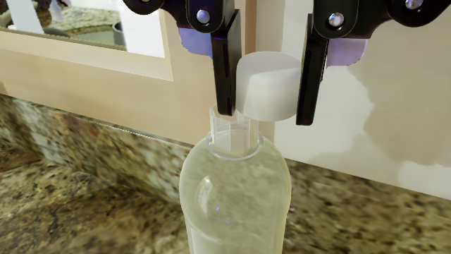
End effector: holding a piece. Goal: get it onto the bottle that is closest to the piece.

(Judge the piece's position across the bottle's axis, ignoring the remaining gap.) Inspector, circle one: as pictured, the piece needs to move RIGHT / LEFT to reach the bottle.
Left
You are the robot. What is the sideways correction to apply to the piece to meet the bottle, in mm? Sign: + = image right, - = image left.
-14.3 mm
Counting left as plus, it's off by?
-14.3 mm
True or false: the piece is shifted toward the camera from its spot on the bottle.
True
